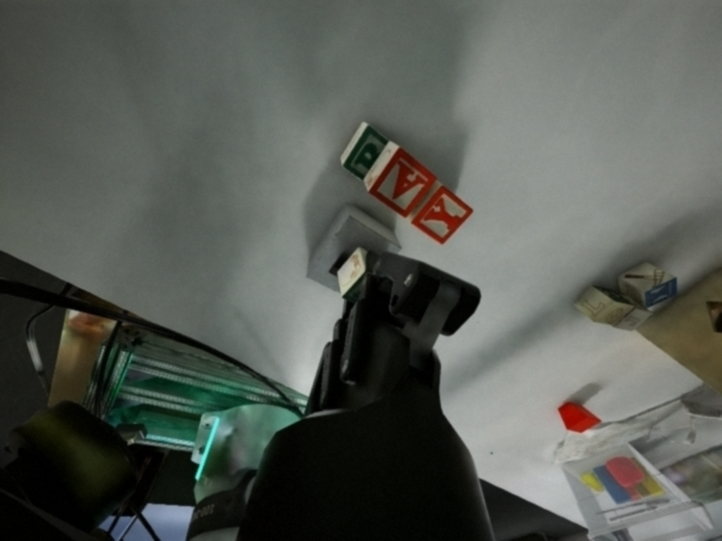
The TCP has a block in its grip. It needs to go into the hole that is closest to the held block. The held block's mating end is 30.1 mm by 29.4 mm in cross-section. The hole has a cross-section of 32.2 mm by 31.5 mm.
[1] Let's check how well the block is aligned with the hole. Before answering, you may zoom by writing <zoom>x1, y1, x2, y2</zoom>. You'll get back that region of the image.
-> <zoom>290, 210, 420, 340</zoom>
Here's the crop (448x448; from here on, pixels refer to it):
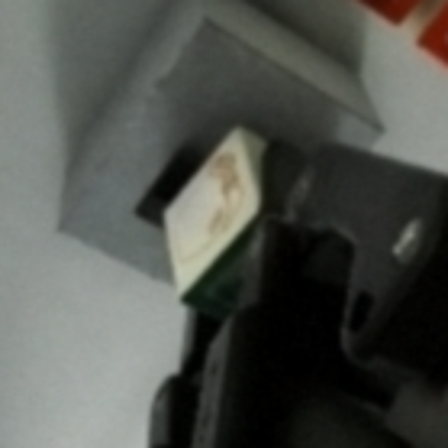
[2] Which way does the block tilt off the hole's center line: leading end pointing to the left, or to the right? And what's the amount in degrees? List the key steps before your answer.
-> Leading end at (247, 195)
10 mm back along its center line: (255, 221)
If it were straight, that would be at (251, 218)
The difference has a component of 3.7 px to the right
At about 4.34 px/mm, that's 3.7 / 4.34 = 0.9 mm
Its back end leans asin(0.9 / 10) = 5° that way, so its leading end points to the left
Answer: Left, 5 degrees
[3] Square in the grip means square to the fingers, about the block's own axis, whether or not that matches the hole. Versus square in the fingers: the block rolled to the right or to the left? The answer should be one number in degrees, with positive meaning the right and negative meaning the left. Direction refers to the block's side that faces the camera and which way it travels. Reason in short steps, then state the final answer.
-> Across its leading end, its midline runs from (211, 237) to (286, 151)
Square in the fingers, that would run from (221, 240) to (276, 147)
So it's rolled about 11° to the right
Answer: 11
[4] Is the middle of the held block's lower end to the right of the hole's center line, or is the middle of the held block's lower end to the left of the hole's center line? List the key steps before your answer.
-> Leading end at (247, 195), hole at (222, 195)
Gap along the axis ≈ 2.8 mm
Pushed straight in, it lands at (246, 189)
Its miss has a component of 25.0 px to the right
Scale that way ≈ 4.12 px/mm
Offset = 25.0 / 4.12 = 6.1 mm
Answer: Right
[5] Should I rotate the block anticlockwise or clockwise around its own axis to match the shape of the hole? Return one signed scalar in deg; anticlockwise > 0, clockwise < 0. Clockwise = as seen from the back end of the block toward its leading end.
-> 3
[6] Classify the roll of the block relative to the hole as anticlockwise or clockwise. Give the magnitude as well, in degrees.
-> Clockwise, 3 degrees
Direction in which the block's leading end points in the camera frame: [-0.19, -0.61, 0.77]
